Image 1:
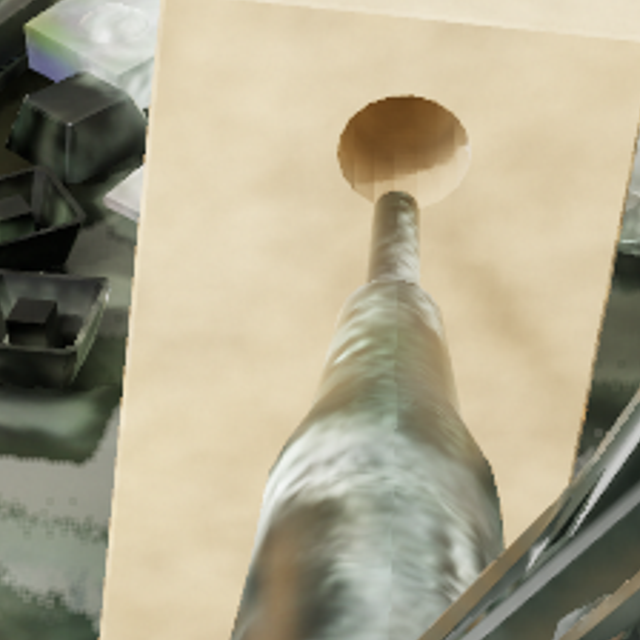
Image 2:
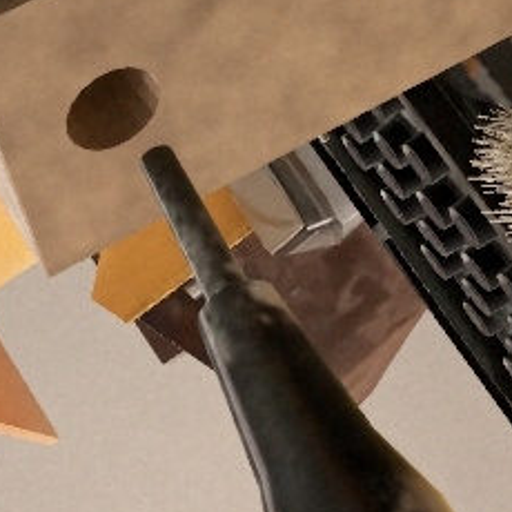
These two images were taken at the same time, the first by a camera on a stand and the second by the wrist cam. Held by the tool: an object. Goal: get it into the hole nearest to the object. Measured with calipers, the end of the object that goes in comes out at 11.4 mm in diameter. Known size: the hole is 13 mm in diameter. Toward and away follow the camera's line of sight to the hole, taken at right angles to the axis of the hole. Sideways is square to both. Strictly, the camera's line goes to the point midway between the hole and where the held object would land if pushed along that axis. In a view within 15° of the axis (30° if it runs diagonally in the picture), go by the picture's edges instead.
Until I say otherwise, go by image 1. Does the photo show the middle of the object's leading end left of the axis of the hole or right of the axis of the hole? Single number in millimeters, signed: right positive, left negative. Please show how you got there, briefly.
Leading end at [396, 211], hole at [404, 152]
Gap along the axis ≈ 9.4 mm
Pushed straight in, it lands at [395, 160]
Its miss has a component of 8.8 px left
Scale that way ≈ 10.36 px/mm
Offset = 8.8 / 10.36 = 0.8 mm
Answer: -0.8
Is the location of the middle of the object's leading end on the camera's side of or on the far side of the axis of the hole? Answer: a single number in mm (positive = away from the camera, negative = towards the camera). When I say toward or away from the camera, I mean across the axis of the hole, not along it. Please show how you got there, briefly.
Image 1: leading end at [396, 211], hole at [404, 152]
Image 2: leading end at [156, 158], hole at [113, 109]
Let g be the gap along the axis, d the offset away from image 1's camera, and s the offset to the right in image 1
s ≈ -0.8 mm
In image 1 it looks 5.5 mm out along the axis: 0.51 g + 0.86 d = 5.5
In image 2 it looks 7.6 mm out along the axis: 0.75 g + 0.07 d - 0.66 s = 7.6
Solving: g = 9.3 mm, d = 0.9 mm
Answer: +0.9
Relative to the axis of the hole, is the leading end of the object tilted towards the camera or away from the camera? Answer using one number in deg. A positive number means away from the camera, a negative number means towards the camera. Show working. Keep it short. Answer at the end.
Leading end at [396, 211]
50 mm back along its center line: [383, 490]
If it were straight, that would be at [403, 551]
The difference has a component of 58.6 px towards the camera
At about 10.28 px/mm, that's 58.6 / 10.28 = 5.7 mm
Its back end leans asin(5.7 / 50) = 7° that way, so its leading end points away from the camera
Answer: +7
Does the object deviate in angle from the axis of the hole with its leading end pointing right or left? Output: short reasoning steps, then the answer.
Leading end at [396, 211]
50 mm back along its center line: [383, 490]
If it were straight, that would be at [403, 551]
The difference has a component of 18.4 px left
At about 12.93 px/mm, that's 18.4 / 12.93 = 1.4 mm
Its back end leans asin(1.4 / 50) = 2° that way, so its leading end points right
Answer: Right
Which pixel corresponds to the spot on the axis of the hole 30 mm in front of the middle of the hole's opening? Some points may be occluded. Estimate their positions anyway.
[408, 328]
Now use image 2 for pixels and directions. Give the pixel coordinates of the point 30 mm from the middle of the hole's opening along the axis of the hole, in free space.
[236, 276]
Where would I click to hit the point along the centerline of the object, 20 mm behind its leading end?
[224, 285]
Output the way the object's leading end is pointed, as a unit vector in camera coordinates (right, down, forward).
[-0.38, -0.71, 0.60]
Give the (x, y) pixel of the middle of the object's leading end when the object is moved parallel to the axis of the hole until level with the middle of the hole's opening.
[121, 110]
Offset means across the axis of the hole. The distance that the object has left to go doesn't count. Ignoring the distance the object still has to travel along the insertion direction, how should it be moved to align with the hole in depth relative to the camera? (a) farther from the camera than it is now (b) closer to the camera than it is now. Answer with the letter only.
b
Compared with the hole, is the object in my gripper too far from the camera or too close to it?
It's too far from the camera.
